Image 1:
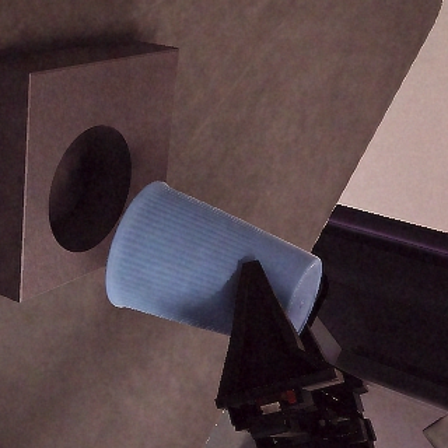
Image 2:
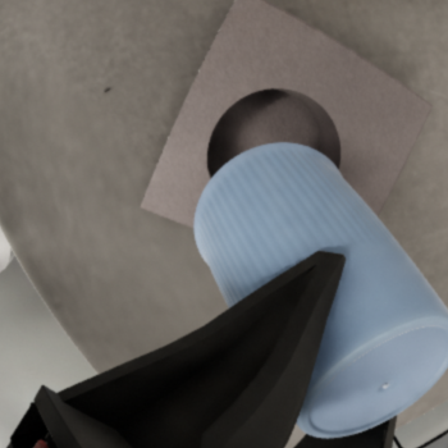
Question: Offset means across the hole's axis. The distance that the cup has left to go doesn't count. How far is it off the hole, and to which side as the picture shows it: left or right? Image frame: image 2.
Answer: 11.0 mm to the left

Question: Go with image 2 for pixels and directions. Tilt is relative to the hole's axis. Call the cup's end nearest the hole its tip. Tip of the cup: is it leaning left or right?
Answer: Left.

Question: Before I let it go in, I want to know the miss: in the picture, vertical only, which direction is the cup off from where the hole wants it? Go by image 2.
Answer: Down

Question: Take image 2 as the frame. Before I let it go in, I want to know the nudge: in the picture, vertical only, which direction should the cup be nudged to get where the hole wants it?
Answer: Up

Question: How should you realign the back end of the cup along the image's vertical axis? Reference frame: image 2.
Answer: Tilt it up

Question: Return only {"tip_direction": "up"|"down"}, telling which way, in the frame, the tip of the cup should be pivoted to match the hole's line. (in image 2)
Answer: {"tip_direction": "down"}

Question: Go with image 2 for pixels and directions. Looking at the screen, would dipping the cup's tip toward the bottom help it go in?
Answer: Yes
